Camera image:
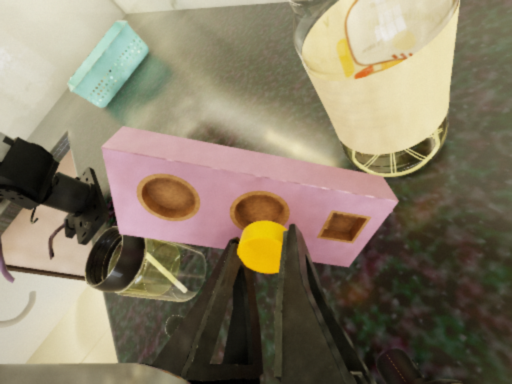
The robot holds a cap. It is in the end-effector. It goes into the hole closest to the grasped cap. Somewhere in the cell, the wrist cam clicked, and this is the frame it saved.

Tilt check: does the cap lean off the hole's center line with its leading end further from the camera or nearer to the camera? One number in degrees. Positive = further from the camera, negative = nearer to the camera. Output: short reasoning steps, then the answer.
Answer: If it were straight, the cap would be seen about 50° from end-on
It's seen about 48° from end-on
Its tail end leans 50 - 48 = 2° nearer to the camera, so its leading end points further from the camera
Answer: 2
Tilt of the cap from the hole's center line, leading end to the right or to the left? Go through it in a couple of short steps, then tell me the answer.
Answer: Leading end at (267, 238)
10 mm back along its center line: (265, 252)
If it were straight, that would be at (267, 253)
The difference has a component of 2.6 px to the left
At about 1.89 px/mm, that's 2.6 / 1.89 = 1.4 mm
Its tail end leans asin(1.4 / 10) = 8° that way, so its leading end points to the right
Answer: Right
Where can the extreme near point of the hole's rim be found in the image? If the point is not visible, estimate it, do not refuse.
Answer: (259, 194)
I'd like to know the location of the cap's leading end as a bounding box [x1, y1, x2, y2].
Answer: [242, 219, 293, 255]
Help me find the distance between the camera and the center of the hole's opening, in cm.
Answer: 15.0 cm
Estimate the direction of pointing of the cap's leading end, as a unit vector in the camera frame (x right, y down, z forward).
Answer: [0.16, -0.59, 0.79]
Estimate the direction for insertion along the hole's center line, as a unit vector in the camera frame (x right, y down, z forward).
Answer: [0.02, -0.63, 0.78]
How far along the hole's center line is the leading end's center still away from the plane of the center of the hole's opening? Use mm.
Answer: 16.6 mm
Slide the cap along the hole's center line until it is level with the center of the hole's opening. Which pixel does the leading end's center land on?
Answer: (266, 217)
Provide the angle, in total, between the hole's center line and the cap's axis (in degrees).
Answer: 8 degrees
